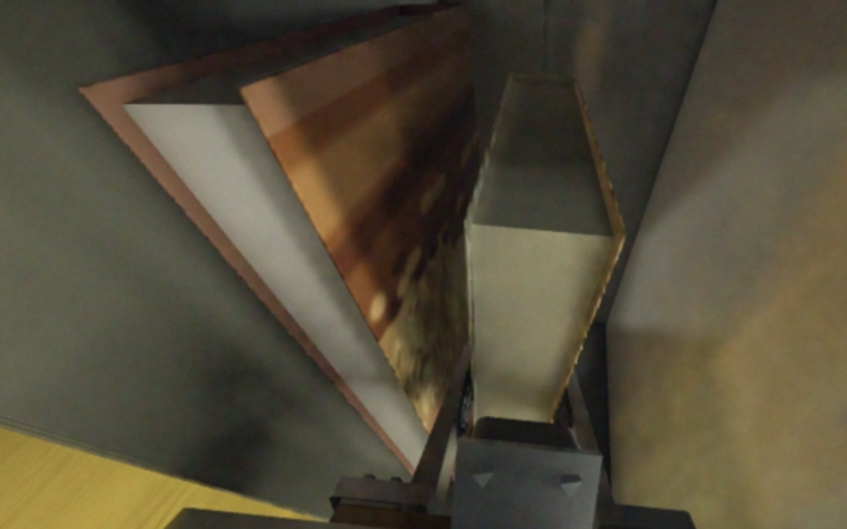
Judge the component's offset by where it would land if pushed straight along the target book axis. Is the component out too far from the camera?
Yes
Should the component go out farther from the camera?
No
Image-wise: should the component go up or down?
Up
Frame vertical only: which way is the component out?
Toward the bottom
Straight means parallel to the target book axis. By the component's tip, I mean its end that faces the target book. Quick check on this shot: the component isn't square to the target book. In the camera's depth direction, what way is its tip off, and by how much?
Toward the camera, 7.0°
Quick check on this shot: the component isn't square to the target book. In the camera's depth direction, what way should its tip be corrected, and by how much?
Away from the camera, 7.0°
